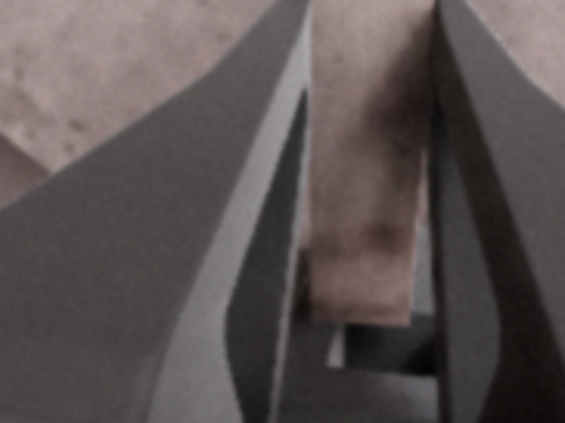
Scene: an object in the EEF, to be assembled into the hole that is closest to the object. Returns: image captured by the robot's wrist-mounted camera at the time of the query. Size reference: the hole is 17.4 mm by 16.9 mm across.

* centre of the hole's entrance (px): (389, 340)
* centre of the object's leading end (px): (362, 293)
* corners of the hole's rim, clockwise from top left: (344, 304), (447, 315), (440, 378), (325, 365)
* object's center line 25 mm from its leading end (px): (366, 180)
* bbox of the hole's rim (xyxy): [325, 304, 447, 378]
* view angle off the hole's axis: 51°
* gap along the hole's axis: 2.3 mm
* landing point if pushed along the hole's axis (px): (361, 303)
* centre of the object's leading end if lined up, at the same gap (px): (390, 329)
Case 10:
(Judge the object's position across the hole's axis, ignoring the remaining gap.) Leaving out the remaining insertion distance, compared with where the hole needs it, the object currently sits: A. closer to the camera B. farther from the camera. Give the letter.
B
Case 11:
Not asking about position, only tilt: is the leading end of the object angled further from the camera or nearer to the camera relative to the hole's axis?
further
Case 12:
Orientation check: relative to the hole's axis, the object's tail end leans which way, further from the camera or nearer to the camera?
nearer
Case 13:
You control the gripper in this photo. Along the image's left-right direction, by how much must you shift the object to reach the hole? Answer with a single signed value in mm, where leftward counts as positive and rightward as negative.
-4.9 mm
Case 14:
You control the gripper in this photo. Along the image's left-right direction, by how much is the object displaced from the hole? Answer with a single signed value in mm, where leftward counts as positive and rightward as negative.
+4.9 mm
